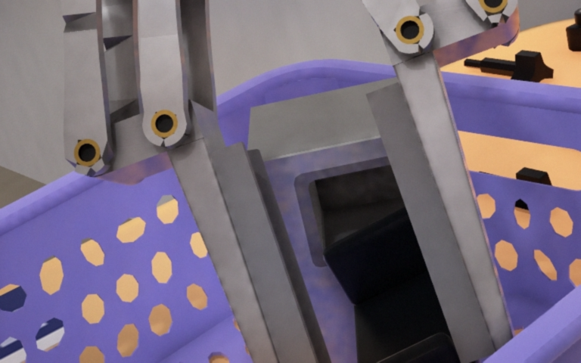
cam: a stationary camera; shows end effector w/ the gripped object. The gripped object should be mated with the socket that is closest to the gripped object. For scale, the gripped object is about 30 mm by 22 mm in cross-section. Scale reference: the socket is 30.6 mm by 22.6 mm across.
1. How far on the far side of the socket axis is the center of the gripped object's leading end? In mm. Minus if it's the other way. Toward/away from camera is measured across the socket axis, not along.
+13
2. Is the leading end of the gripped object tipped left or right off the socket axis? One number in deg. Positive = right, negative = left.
+0.9
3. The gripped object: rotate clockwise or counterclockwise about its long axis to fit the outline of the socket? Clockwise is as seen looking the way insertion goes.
clockwise
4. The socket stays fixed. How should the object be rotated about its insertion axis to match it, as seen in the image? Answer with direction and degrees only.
clockwise 17.5 degrees
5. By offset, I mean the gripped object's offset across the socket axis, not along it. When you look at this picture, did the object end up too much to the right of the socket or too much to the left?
right
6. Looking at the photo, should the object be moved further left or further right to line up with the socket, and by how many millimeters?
Further left, 3 mm
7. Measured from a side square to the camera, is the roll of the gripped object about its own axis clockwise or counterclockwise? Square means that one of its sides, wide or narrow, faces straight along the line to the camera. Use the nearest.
counterclockwise
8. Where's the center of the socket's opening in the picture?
[373, 208]
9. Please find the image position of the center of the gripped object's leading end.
[390, 254]
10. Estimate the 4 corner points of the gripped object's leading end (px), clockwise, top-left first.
[320, 246], [420, 195], [459, 261], [360, 310]
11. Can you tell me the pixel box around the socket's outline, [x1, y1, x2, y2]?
[306, 158, 438, 258]
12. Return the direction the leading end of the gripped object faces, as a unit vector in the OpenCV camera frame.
[0.02, -0.39, 0.92]
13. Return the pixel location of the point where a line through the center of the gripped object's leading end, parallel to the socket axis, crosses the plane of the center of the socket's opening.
[389, 251]
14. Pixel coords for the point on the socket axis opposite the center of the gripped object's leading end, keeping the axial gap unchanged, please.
[373, 210]
